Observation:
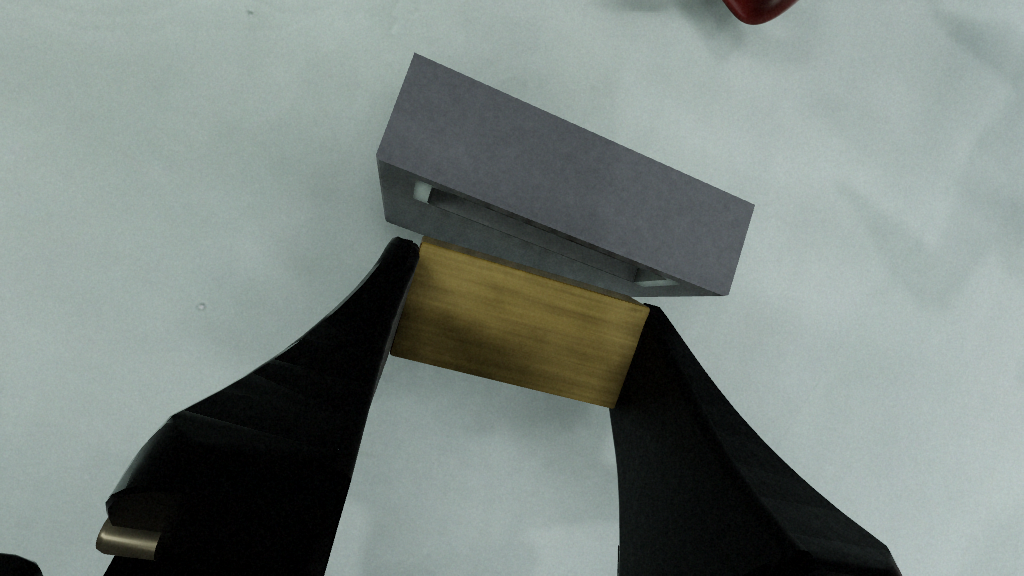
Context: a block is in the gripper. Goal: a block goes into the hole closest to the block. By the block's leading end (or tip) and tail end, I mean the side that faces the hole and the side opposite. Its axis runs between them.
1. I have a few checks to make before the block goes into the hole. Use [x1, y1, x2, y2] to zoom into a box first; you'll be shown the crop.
[350, 80, 750, 480]
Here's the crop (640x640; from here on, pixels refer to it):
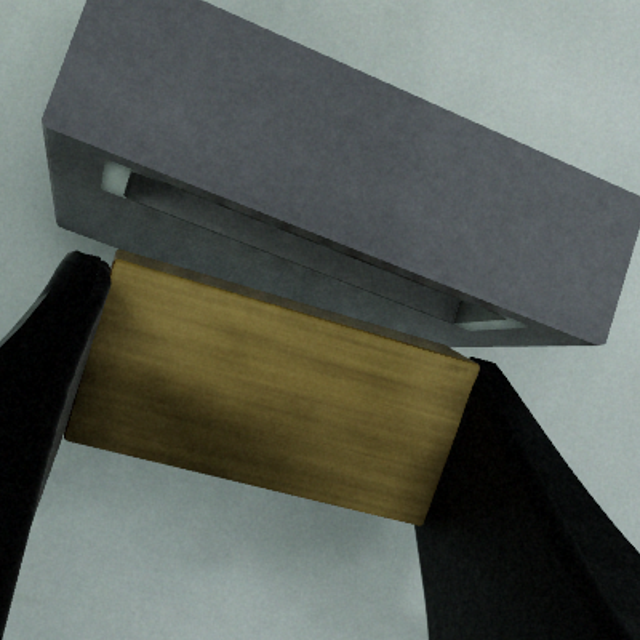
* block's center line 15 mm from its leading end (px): [268, 396]

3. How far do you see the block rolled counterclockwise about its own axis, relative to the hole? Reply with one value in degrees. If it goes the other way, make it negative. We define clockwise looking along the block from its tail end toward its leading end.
0
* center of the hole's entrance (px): [311, 256]
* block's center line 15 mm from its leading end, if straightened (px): [267, 397]
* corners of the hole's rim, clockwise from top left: [130, 170], [509, 319], [453, 323], [123, 196]
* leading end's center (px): [297, 305]
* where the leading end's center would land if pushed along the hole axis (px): [315, 254]

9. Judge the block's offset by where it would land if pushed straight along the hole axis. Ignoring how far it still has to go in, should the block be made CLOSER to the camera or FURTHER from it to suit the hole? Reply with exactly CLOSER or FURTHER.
FURTHER

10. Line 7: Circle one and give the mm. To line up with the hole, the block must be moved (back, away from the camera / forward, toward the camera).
Back, away from the camera, 1.9 mm
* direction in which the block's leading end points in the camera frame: [0.30, -0.94, -0.15]

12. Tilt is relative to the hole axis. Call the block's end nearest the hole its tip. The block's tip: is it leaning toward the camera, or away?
toward
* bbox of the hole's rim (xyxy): [123, 170, 509, 323]
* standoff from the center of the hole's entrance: 8.5 mm
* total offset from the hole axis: 1.9 mm
